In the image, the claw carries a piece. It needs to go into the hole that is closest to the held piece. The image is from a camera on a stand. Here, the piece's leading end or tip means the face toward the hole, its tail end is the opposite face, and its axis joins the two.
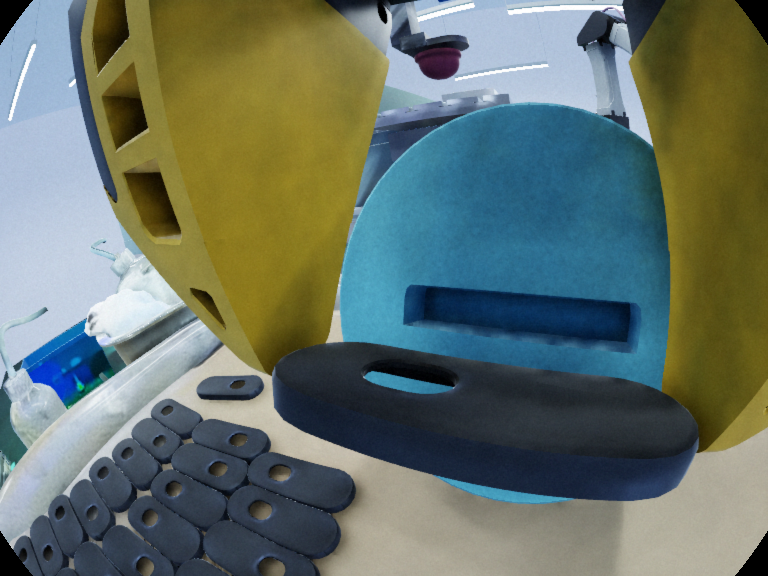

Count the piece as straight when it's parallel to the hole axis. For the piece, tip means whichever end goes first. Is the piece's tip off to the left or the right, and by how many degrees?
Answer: The left, 8°
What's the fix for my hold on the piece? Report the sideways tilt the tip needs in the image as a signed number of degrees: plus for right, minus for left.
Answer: 8°
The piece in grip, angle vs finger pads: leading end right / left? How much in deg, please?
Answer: right, 1°
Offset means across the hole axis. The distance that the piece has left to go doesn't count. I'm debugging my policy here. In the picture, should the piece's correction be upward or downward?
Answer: Upward
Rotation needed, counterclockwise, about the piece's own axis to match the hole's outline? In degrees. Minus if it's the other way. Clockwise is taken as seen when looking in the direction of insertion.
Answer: 2
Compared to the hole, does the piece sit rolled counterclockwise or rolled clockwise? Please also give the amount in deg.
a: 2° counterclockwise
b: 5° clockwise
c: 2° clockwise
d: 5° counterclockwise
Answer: c
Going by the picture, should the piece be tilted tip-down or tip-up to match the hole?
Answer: tip-down
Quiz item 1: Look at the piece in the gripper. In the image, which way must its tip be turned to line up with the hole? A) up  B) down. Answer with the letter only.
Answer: B
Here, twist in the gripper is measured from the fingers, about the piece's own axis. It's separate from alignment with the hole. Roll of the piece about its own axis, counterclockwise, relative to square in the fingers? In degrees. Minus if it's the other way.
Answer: 1
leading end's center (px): [491, 374]
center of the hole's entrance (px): [516, 316]
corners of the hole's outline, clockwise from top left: [405, 283], [643, 303], [636, 354], [403, 324]
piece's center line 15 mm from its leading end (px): [472, 430]
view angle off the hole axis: 12°
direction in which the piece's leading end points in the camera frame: [0.42, -0.09, 0.90]
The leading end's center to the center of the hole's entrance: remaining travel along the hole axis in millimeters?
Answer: Hard to tell from nearly end-on: about 26 to 37 mm. A side view would help.
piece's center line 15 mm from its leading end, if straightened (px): [451, 420]
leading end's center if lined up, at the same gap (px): [483, 342]
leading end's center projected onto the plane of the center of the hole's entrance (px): [520, 337]
